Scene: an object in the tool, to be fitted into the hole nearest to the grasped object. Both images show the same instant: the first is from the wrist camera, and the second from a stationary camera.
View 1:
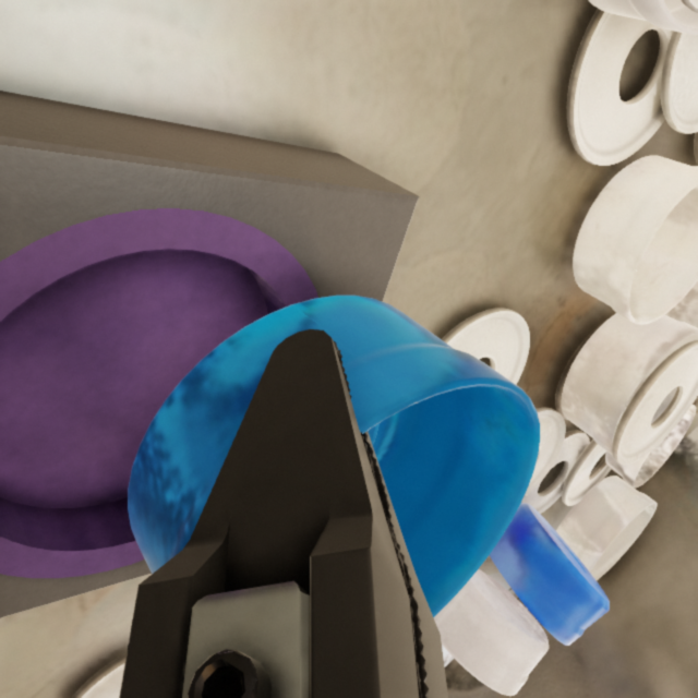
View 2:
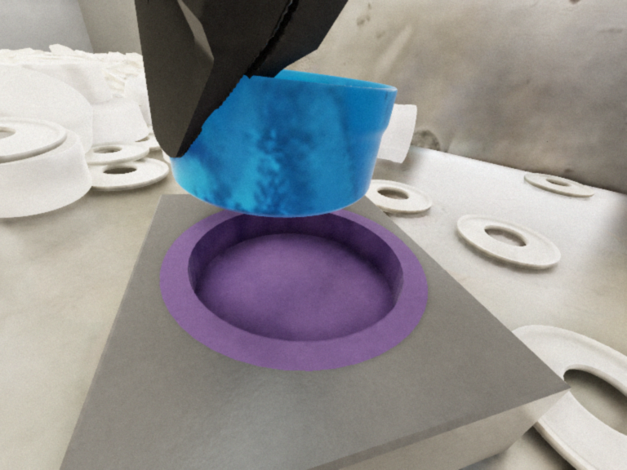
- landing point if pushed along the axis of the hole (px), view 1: (240, 383)
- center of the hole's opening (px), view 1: (149, 413)
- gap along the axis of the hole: 18 mm
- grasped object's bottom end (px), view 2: (276, 177)
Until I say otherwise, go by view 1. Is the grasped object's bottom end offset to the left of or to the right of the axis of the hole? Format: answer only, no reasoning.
right
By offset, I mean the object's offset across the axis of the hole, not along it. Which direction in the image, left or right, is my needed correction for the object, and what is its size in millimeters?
Left, 16 mm
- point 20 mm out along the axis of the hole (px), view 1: (199, 487)
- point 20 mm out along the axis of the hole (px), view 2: (305, 191)
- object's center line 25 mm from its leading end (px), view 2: (279, 85)
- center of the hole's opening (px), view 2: (299, 254)
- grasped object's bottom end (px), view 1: (289, 438)
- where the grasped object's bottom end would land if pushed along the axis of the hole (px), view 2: (274, 226)
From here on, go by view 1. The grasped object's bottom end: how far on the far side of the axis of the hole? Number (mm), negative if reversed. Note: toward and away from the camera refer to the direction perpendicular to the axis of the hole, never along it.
8
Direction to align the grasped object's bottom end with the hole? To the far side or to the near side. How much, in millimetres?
near side, 8 mm
